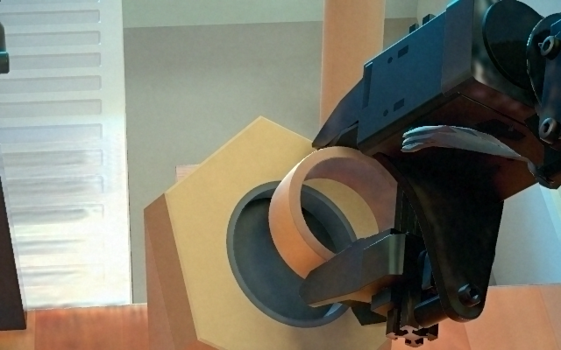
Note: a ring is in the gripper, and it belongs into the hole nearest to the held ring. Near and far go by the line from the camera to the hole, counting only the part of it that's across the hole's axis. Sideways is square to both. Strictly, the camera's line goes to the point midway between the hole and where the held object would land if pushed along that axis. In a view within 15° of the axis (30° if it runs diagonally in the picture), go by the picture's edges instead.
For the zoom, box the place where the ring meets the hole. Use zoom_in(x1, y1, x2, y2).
zoom_in(170, 100, 420, 350)
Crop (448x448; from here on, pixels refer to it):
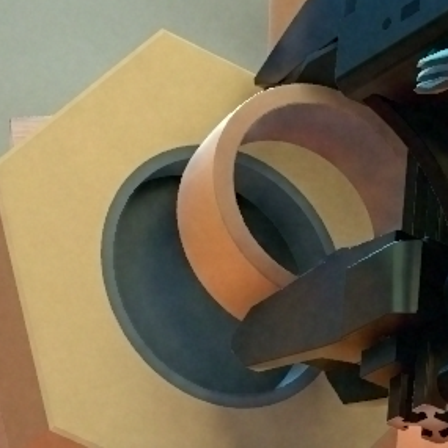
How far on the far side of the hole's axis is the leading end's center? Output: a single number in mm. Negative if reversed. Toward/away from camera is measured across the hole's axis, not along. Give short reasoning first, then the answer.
Leading end at [286, 229], hole at [225, 274]
Gap along the axis ≈ 9.5 mm
Pushed straight in, it lands at [258, 247]
Its miss has a component of 42.7 px away from the camera
Scale that way ≈ 4.87 px/mm
Offset = 42.7 / 4.87 = 8.8 mm
Answer: 8.8
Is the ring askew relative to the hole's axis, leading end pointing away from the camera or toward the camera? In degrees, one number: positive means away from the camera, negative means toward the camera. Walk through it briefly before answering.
If it were straight, the ring would be seen about 36° from end-on
It's seen about 35° from end-on
Its rear end leans 36 - 35 = 1° toward the camera, so its leading end points away from the camera
Answer: 1
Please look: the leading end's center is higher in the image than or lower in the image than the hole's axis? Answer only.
Higher
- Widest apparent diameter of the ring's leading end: 241 px
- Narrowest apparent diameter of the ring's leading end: 197 px
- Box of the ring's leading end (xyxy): [176, 120, 394, 342]
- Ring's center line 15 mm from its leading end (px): [325, 194]
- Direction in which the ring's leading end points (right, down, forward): [-0.40, 0.41, 0.82]
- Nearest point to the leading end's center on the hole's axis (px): [252, 256]
